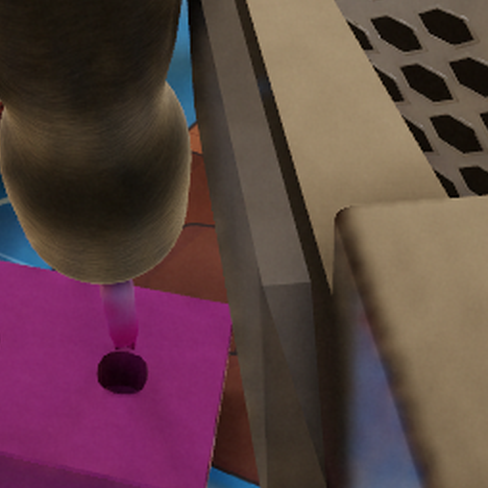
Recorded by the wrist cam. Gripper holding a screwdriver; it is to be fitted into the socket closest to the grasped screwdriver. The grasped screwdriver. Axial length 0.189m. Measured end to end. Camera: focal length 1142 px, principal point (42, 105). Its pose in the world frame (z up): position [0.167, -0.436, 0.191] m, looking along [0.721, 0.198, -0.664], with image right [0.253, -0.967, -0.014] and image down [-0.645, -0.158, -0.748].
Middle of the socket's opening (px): (122, 372)
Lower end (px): (125, 344)
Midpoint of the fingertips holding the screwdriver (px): (80, 15)
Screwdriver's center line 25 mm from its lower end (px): (120, 310)
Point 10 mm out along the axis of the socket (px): (124, 337)
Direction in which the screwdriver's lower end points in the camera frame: [0.10, 0.40, 0.91]
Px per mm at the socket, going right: 5.8
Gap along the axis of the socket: 5 mm
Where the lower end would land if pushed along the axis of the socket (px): (124, 363)
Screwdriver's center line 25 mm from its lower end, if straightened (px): (131, 247)

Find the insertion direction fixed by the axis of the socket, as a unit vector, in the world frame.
[0.00, 0.00, -1.00]

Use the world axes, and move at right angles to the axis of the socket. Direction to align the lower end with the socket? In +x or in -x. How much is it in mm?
2 mm -x

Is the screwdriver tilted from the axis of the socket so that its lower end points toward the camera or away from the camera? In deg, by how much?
25.1 deg away

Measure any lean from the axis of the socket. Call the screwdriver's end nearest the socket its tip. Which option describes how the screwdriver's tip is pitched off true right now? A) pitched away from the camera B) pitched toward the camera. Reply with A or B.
A

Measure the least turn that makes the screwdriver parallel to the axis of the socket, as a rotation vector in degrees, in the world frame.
[-1, 25, 0]

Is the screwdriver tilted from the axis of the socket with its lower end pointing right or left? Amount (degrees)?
2.5 deg right

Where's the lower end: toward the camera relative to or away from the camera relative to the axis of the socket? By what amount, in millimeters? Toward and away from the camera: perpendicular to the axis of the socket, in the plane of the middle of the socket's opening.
2 mm away

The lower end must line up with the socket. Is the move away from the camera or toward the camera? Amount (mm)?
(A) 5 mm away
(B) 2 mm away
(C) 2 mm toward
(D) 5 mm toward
C

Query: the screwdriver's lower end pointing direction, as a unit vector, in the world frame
[0.43, 0.02, -0.90]

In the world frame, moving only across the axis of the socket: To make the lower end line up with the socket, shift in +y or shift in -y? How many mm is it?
0 mm
